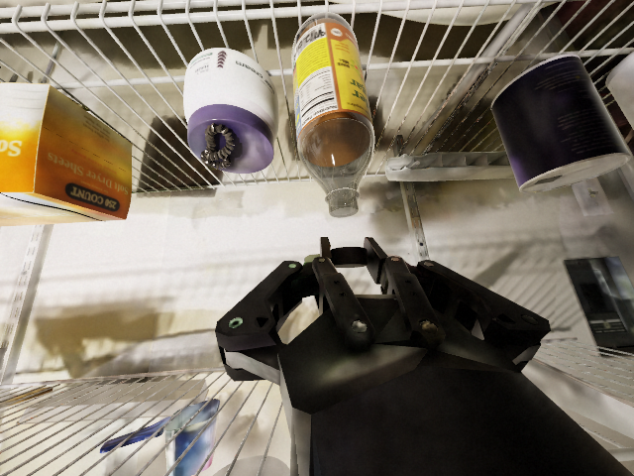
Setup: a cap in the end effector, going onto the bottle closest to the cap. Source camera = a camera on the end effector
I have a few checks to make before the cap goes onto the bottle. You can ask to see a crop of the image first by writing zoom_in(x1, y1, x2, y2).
zoom_in(310, 190, 410, 290)
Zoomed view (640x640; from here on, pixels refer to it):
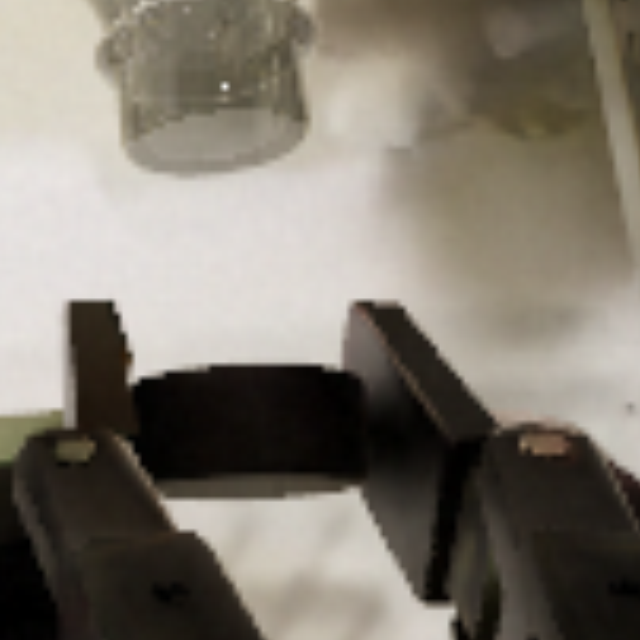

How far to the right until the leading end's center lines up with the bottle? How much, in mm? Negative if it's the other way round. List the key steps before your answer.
Leading end at (242, 386), bottle at (215, 146)
Gap along the axis ≈ 31.2 mm
Pushed straight on, it lands at (216, 154)
Its miss has a component of 0.5 px to the right
Scale that way ≈ 7.68 px/mm
Offset = 0.5 / 7.68 = 0.1 mm
Final answer: -0.1

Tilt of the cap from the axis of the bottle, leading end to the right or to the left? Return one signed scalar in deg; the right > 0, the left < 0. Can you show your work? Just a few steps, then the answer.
Leading end at (242, 386)
10 mm back along its center line: (246, 466)
If it were straight, that would be at (250, 466)
The difference has a component of 4.7 px to the left
At about 8.11 px/mm, that's 4.7 / 8.11 = 0.6 mm
Its tail end leans asin(0.6 / 10) = 3° that way, so its leading end points to the right
Final answer: 3

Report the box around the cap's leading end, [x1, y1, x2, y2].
[123, 361, 363, 407]

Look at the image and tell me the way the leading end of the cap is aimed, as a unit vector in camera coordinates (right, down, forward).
[-0.01, -0.97, 0.25]
